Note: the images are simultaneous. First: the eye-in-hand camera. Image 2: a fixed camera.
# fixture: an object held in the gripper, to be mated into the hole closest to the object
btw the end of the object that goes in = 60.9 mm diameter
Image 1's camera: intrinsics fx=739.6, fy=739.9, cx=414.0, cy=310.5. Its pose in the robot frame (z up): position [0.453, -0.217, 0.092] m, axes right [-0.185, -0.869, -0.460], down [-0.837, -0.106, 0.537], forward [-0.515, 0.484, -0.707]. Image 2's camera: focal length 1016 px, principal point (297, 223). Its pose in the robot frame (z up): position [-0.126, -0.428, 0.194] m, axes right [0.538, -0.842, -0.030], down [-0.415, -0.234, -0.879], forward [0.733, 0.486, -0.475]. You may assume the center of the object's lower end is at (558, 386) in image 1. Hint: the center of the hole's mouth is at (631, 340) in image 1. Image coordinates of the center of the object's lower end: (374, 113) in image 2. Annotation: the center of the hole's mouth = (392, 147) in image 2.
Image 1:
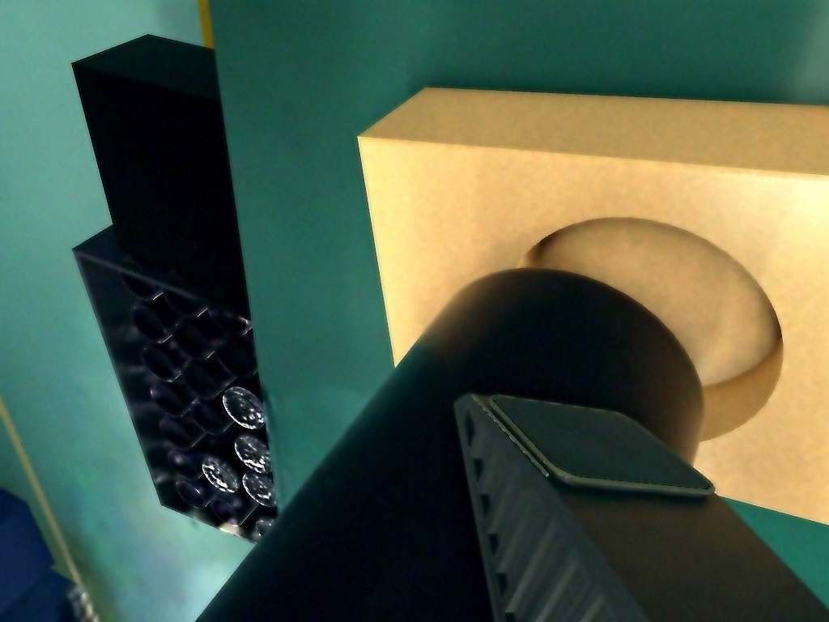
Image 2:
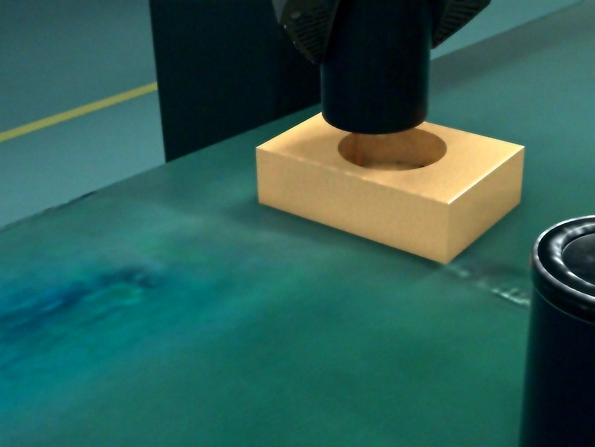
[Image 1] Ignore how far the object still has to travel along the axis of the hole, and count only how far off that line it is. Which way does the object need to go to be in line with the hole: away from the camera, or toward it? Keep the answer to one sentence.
It needs to go toward the camera.

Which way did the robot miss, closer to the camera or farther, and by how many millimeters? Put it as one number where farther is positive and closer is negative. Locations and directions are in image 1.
+5 mm

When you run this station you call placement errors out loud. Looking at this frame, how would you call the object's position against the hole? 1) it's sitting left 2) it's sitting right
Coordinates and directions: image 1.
1

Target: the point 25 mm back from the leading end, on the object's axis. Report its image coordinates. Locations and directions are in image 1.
(517, 465)

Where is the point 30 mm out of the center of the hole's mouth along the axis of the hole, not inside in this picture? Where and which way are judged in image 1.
(594, 424)

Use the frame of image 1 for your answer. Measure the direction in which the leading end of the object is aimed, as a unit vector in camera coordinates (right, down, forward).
[0.45, -0.54, 0.71]

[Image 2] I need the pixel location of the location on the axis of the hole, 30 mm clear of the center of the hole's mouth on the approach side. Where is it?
(392, 98)

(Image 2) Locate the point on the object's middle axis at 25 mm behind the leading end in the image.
(375, 71)

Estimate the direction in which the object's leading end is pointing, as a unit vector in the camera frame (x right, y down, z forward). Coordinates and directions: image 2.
[0.03, 0.87, 0.48]

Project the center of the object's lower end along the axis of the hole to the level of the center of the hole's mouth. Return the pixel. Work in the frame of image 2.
(374, 144)

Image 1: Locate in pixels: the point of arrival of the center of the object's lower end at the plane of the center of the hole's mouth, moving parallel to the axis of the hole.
(584, 336)

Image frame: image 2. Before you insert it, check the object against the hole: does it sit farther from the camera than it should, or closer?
Farther

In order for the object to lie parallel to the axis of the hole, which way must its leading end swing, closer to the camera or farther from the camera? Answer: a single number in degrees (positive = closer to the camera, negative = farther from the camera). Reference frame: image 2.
1
